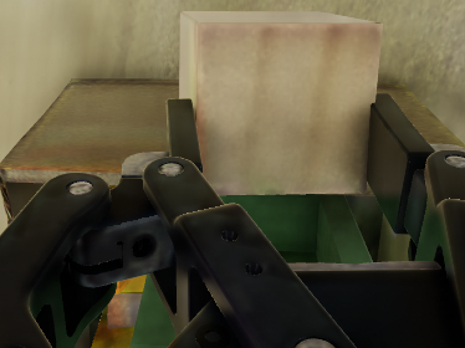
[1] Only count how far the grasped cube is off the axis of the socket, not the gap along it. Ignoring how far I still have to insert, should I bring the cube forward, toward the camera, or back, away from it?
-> I should bring it back.
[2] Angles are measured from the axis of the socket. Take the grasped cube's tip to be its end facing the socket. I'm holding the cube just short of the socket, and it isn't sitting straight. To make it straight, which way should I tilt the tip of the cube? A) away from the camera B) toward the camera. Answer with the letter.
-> A
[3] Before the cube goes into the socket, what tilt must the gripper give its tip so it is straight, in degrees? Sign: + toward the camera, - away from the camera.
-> -4.7°
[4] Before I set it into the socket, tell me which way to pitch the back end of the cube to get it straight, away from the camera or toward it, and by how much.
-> Toward the camera by 4.7°
